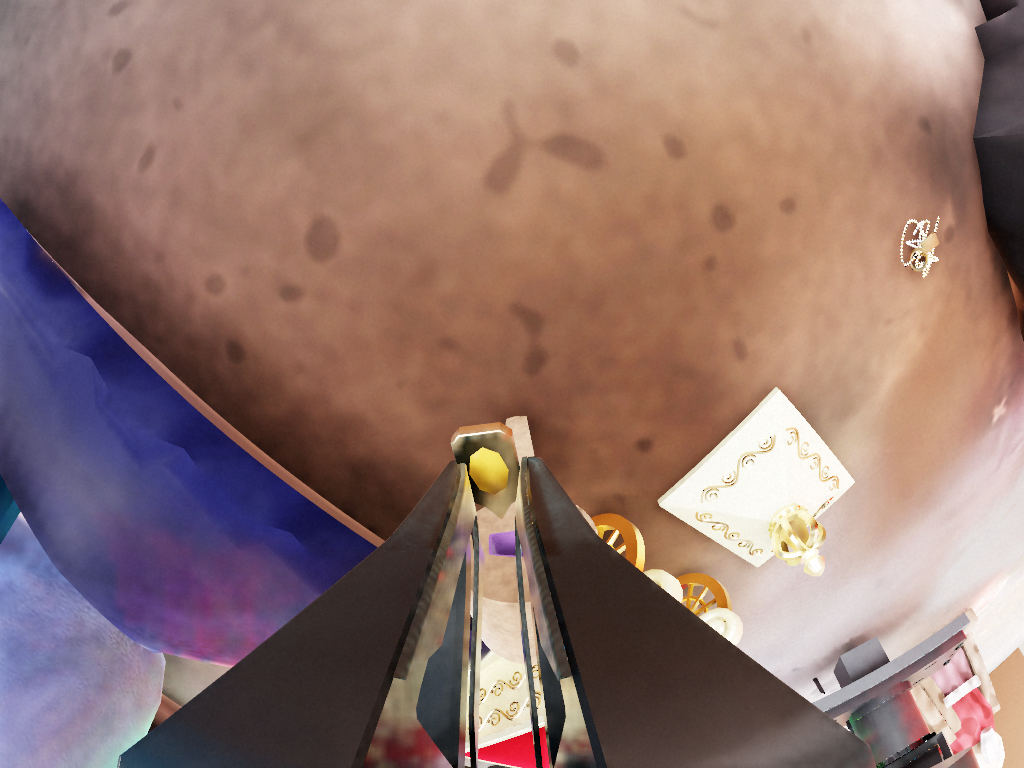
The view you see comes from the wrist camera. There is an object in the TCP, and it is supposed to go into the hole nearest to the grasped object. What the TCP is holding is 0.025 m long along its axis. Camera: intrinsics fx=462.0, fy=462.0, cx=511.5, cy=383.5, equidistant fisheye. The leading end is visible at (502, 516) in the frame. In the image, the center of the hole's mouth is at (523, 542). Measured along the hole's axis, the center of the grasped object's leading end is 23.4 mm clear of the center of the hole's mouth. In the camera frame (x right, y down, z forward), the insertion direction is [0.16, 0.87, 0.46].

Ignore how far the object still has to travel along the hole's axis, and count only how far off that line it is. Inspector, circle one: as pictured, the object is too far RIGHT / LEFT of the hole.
Left
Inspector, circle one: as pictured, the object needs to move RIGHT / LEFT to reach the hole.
Right
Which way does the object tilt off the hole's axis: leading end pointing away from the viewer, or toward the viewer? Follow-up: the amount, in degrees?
Away, 3°
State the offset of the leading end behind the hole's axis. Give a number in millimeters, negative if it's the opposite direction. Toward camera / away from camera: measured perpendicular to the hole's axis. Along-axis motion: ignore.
-12.3
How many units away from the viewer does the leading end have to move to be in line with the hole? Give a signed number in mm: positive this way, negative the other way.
12.3
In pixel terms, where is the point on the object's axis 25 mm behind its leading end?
(479, 428)
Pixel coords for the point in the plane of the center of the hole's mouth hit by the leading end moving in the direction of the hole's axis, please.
(518, 579)
